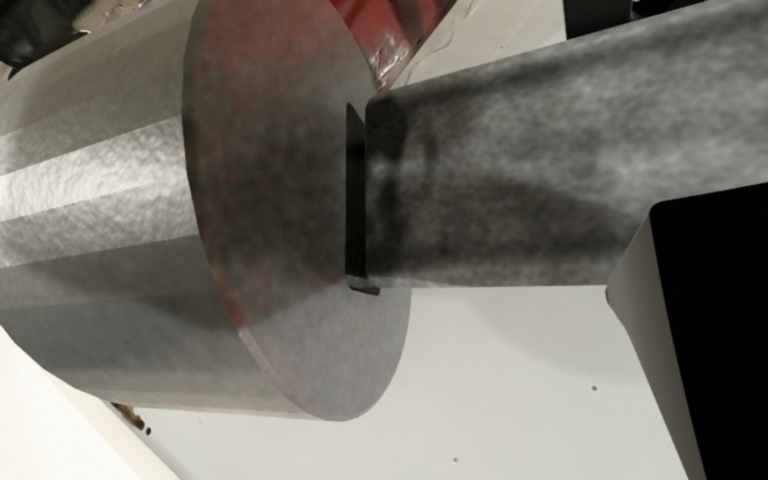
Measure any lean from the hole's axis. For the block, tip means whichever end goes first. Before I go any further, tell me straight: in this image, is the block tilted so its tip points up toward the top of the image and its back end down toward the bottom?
Yes
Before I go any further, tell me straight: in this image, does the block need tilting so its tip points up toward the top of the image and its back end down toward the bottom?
No
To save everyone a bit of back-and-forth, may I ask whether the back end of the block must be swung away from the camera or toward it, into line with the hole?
Away
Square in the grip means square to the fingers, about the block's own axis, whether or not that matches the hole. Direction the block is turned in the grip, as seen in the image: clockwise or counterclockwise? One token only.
counterclockwise
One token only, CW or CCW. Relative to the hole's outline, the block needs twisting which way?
CW
